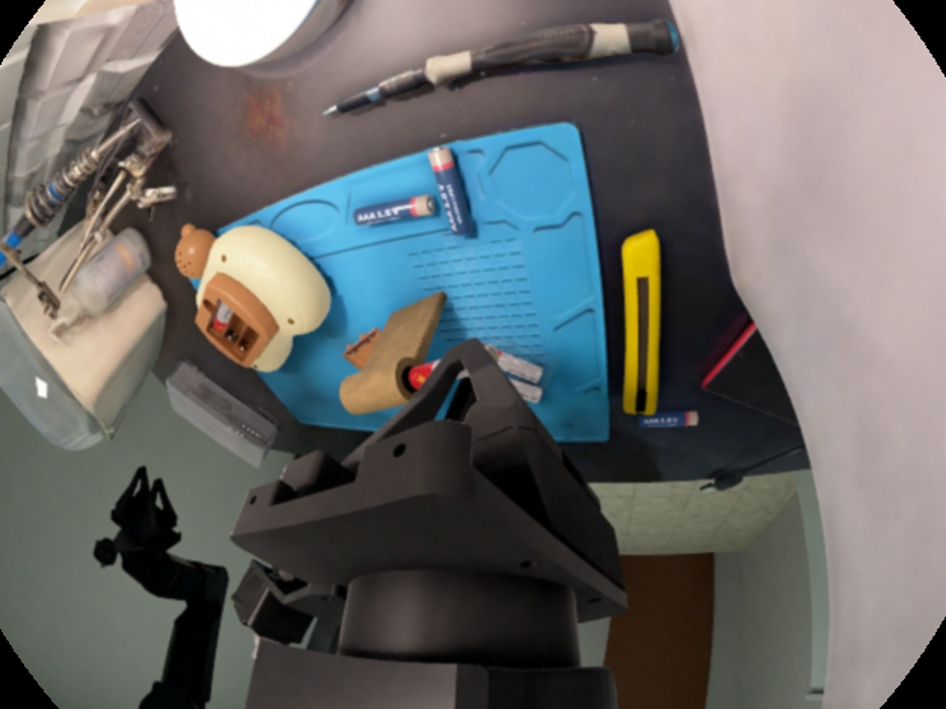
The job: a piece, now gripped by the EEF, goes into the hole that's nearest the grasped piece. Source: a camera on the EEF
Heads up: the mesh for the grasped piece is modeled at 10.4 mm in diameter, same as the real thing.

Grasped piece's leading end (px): [414, 379]
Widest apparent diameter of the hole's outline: 28 px
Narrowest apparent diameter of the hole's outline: 19 px
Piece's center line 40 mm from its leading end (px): [485, 358]
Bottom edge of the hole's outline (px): [415, 393]
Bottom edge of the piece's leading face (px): [417, 389]
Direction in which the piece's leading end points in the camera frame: [-0.81, 0.26, 0.53]
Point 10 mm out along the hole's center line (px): [427, 375]
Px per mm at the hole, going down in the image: 2.1
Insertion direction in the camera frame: [-0.81, 0.25, 0.53]

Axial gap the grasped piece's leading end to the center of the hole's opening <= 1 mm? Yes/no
Yes
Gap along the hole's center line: 0.2 mm
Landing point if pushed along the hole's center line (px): [414, 379]
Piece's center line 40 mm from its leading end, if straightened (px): [485, 359]

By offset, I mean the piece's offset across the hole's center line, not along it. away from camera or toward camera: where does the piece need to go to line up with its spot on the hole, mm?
toward camera, 1.7 mm

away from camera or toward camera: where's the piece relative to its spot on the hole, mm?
away from camera, 1.7 mm

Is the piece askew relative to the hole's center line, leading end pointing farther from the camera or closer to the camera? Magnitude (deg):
0 deg

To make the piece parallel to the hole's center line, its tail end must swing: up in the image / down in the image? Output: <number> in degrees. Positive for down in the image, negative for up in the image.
0
